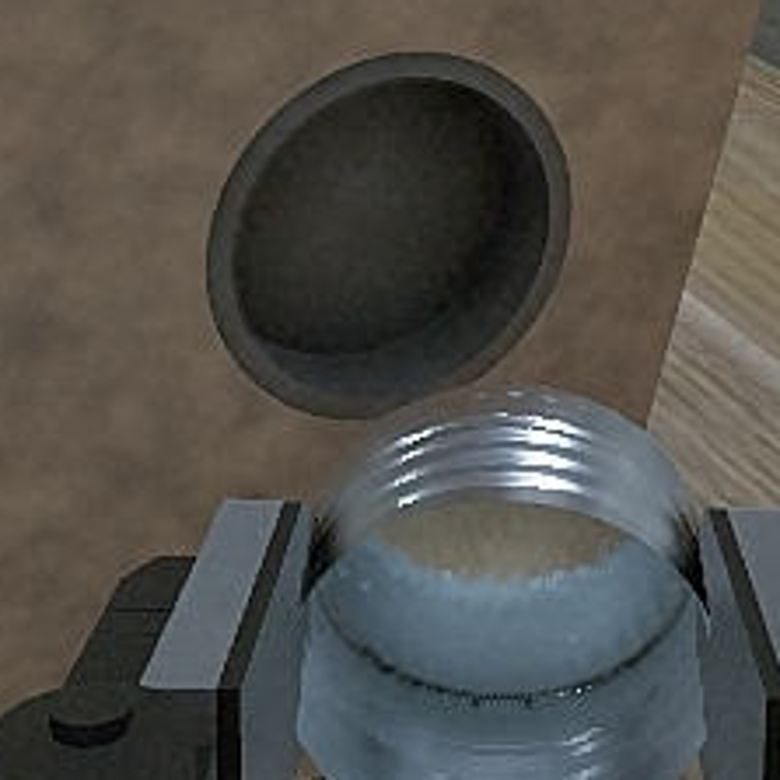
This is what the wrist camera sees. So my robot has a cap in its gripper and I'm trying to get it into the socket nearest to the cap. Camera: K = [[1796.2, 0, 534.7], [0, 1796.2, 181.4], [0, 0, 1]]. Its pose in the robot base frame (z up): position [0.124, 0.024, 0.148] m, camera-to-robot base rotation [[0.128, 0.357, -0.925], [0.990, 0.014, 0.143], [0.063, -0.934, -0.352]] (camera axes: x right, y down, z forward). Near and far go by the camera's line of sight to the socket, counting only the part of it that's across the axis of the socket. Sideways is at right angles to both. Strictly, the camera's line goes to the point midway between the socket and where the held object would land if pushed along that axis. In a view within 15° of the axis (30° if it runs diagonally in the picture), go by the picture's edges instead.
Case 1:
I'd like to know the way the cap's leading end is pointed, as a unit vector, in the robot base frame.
[-0.99, 0.11, 0.06]
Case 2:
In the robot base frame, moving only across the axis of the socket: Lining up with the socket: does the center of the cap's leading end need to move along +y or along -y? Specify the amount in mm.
+y, 5.0 mm
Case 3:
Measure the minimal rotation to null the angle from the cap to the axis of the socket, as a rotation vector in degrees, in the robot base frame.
[1, -3, 26]
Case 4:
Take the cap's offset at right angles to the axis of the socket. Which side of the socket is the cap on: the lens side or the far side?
the far side
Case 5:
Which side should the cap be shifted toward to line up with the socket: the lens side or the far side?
the lens side
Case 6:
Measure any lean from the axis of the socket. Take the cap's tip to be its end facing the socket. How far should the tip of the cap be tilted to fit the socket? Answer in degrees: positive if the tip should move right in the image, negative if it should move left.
-22°
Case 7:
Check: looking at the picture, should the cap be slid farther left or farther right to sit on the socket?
Farther right
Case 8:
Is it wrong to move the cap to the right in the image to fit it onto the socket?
No
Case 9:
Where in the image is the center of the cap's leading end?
[503, 547]
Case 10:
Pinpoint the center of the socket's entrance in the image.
[397, 242]
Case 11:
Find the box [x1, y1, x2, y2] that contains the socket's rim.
[232, 77, 550, 398]
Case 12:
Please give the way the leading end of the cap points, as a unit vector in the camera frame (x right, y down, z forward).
[-0.01, -0.41, 0.91]
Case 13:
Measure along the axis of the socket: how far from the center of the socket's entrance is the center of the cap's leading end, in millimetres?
37.9 mm
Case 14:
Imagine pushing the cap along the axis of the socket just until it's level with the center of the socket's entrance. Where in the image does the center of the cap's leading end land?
[347, 368]
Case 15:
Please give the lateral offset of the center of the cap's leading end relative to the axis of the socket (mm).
14.9 mm
